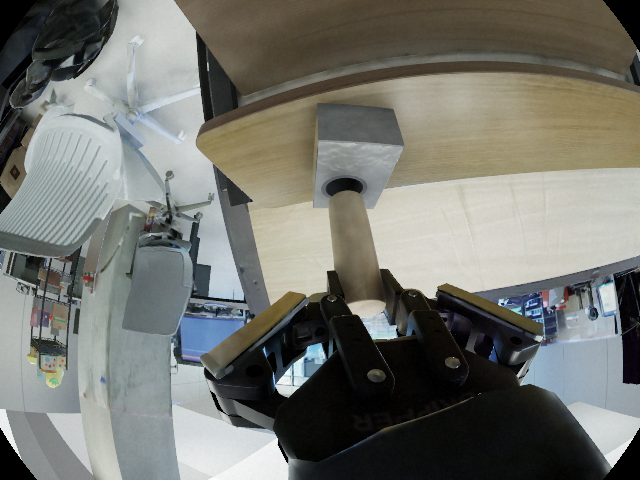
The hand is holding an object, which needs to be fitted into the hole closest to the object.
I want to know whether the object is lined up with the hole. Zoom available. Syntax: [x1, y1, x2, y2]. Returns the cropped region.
[250, 140, 450, 340]
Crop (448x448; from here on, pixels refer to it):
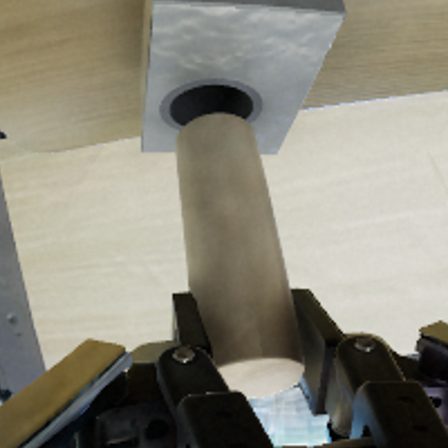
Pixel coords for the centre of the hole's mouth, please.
(211, 109)
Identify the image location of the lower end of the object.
(215, 142)
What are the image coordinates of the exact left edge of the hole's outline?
(169, 112)
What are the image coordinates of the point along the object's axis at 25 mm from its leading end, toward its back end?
(224, 195)
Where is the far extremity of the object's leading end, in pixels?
(218, 170)
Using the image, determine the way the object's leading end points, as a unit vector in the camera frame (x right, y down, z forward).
[-0.05, -0.79, 0.61]
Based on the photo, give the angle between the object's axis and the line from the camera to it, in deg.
45
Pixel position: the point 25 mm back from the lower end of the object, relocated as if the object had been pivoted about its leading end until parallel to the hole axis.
(220, 206)
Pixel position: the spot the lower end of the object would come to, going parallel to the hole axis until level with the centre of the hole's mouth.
(213, 112)
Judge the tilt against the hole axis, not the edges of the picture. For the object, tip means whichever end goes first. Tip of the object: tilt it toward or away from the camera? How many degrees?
Toward, 16°
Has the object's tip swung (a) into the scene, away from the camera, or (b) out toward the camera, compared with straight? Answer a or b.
a
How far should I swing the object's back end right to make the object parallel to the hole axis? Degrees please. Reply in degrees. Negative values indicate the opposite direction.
-4
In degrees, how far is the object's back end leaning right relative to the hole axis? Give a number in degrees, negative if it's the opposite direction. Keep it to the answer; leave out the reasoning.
4
